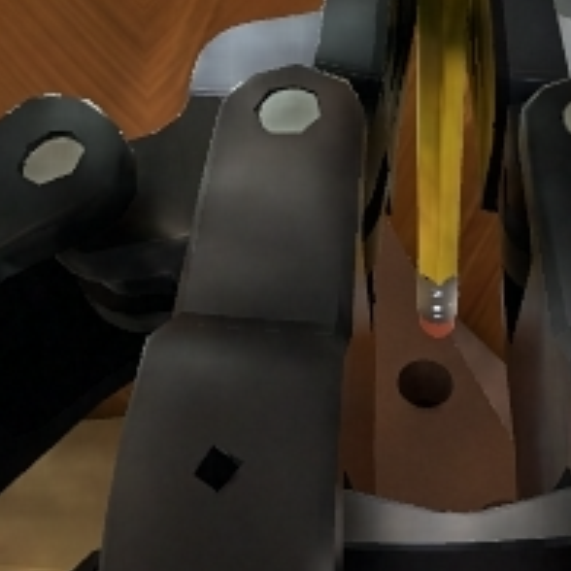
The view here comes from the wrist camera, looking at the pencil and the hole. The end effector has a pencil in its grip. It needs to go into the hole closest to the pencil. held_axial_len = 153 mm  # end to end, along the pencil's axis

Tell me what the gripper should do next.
Move the pencil 2.2 mm left and 5.9 mm to the far side. Then slide it straight in.
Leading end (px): (436, 324)
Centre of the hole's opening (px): (425, 383)
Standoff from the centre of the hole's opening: 33.6 mm
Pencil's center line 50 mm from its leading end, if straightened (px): (443, 133)
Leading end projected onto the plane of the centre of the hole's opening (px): (434, 405)
